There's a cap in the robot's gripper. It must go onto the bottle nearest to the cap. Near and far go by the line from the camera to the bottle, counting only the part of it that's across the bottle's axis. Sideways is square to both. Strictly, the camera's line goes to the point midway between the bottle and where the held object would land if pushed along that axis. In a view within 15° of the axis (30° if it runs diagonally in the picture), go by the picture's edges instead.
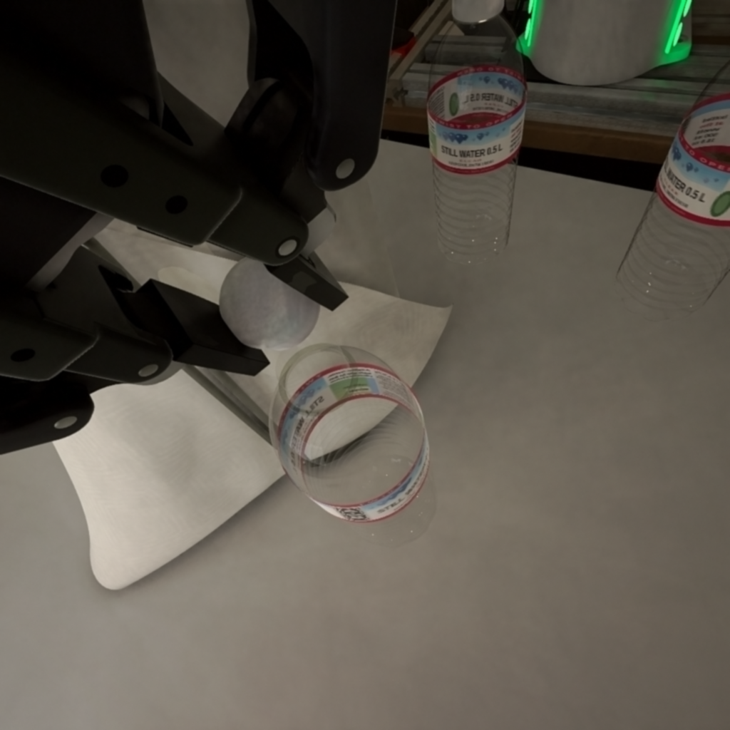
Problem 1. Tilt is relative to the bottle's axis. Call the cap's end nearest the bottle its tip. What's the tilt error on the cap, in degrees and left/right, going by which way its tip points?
17° right
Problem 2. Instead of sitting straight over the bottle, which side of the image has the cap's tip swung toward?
Right
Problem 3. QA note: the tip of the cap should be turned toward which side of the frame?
Left
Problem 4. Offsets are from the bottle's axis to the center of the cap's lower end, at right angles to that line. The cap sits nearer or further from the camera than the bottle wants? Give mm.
Further, 14.9 mm.
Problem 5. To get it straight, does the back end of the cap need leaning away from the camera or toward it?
Away from the camera
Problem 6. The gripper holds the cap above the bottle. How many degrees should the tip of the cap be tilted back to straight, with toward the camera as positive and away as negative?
+24°
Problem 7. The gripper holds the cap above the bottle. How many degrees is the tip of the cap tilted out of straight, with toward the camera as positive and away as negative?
-24°
